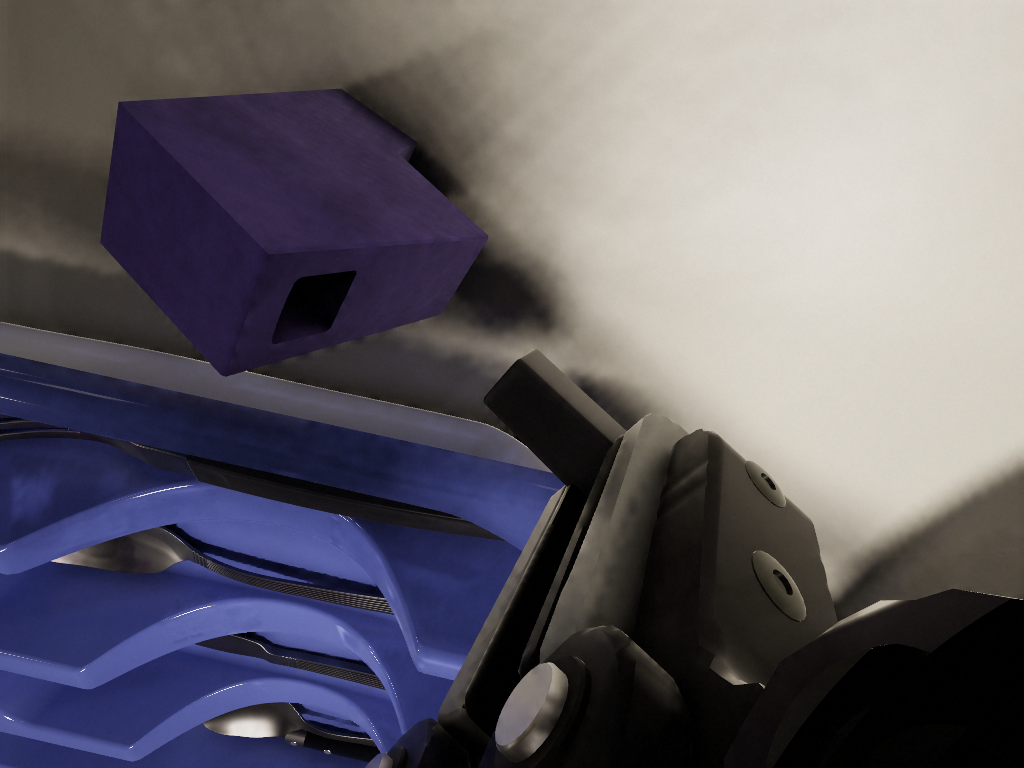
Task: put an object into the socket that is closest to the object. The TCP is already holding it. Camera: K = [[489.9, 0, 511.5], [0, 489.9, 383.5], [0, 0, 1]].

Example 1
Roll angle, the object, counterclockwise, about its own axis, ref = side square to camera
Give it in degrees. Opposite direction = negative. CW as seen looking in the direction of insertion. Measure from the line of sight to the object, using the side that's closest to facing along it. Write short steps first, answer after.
Across its leading end, its midline runs from (490, 393) to (527, 351)
Square to the camera, that would run from (487, 395) to (529, 351)
So it's rolled about 23° counterclockwise
Answer: 23
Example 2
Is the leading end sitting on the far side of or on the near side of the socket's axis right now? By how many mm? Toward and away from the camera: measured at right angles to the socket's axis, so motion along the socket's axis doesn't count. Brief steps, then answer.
Leading end at (508, 373), socket at (314, 307)
Gap along the axis ≈ 23.5 mm
Pushed straight in, it lands at (394, 263)
Its miss has a component of 24.3 px to the far side
Scale that way ≈ 3.68 px/mm
Offset = 24.3 / 3.68 = 6.6 mm
Answer: 6.6 mm to the far side
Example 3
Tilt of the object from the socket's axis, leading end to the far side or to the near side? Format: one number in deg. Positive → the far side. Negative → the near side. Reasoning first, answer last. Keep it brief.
If it were straight, the object would be seen about 80° from end-on
It's seen about 85° from end-on
Its back end leans 85 - 80 = 5° to the far side, so its leading end points to the near side
Answer: -5
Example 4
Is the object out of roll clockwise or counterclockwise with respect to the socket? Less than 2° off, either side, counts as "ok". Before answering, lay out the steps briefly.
Across its leading end, its midline runs from (490, 393) to (527, 351)
Matched to the socket, that would run from (492, 392) to (526, 352)
So it's rolled about 8° clockwise
Answer: Clockwise
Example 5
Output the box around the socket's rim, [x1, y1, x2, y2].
[267, 270, 358, 346]
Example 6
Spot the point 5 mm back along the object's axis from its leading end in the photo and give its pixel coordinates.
(534, 397)
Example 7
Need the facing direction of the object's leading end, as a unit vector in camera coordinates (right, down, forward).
[-0.72, -0.69, 0.07]
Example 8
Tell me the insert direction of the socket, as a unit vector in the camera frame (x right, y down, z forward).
[-0.71, -0.69, 0.15]
